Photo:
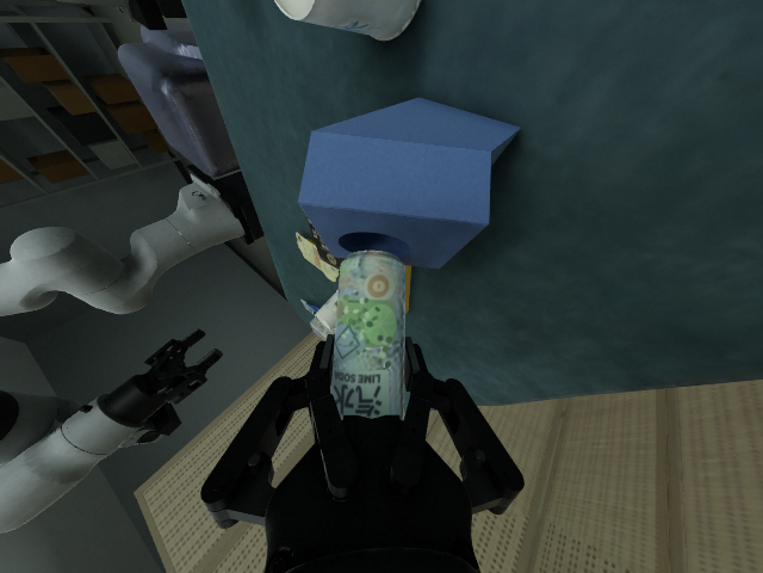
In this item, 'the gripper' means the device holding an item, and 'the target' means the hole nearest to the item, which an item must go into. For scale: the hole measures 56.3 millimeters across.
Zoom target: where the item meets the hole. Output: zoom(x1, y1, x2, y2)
zoom(170, 130, 500, 460)
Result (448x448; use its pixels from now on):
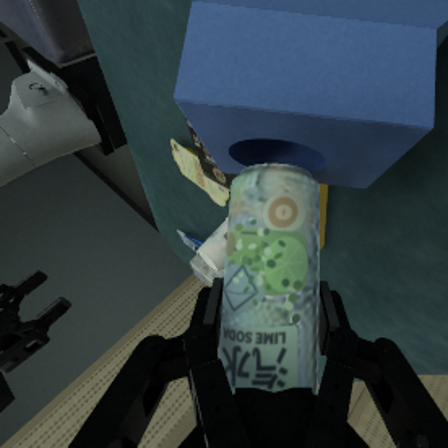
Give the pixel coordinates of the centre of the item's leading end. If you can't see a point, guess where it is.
(276, 175)
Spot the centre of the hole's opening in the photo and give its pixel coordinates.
(277, 159)
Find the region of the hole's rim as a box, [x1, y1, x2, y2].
[228, 138, 326, 174]
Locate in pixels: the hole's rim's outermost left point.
(228, 153)
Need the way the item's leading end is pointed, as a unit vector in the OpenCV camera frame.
[0.03, -0.98, 0.21]
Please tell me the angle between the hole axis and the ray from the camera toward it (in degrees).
70 degrees
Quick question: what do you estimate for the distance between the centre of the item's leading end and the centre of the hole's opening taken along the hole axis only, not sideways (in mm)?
4 mm
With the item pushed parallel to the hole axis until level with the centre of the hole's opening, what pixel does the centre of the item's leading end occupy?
(277, 168)
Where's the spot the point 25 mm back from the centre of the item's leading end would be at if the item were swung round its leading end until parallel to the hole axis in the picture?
(271, 214)
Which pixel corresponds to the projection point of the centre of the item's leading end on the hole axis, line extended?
(276, 166)
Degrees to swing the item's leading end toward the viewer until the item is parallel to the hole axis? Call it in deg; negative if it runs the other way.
2
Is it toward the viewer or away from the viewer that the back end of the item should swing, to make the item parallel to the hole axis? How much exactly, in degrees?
away, 2 degrees
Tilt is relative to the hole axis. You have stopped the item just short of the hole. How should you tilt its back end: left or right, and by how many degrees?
Left, 4°
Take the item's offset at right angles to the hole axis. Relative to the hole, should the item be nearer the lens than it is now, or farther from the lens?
Nearer
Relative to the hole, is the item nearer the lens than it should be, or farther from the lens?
Farther
